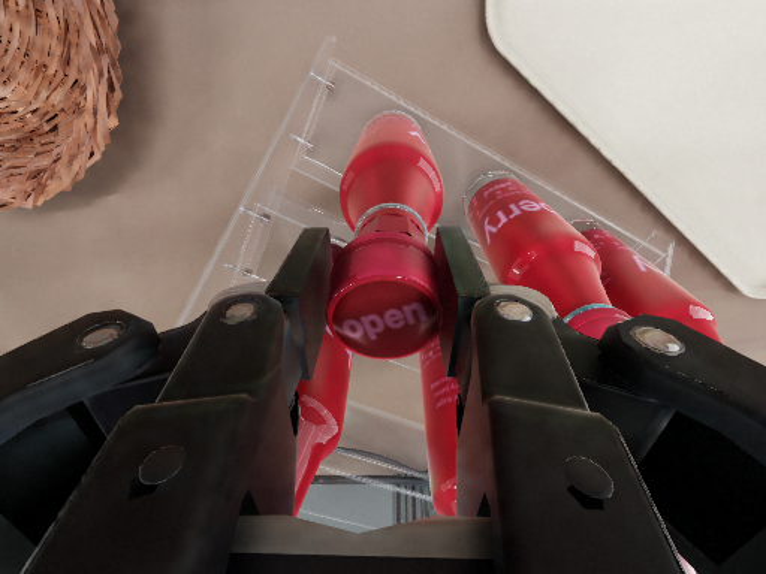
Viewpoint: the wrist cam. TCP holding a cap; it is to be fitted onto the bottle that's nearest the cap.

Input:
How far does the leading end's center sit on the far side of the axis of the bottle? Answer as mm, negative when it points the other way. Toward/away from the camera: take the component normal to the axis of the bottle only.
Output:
-3.0
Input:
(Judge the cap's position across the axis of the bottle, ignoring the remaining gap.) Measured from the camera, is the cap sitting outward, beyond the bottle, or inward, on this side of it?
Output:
Inward
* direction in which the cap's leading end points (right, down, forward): [0.01, -0.60, 0.80]
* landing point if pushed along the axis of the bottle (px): [386, 256]
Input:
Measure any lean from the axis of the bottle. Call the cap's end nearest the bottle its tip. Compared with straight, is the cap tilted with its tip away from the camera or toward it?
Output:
It's tilted with its tip toward the camera.
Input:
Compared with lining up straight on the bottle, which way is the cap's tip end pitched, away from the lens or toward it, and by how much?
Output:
Toward the lens, 4°
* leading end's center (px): [385, 279]
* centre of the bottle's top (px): [390, 264]
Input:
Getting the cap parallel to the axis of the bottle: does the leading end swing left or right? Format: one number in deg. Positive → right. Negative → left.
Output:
1
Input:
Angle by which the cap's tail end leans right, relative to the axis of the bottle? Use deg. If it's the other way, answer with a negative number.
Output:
1
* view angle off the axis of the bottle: 29°
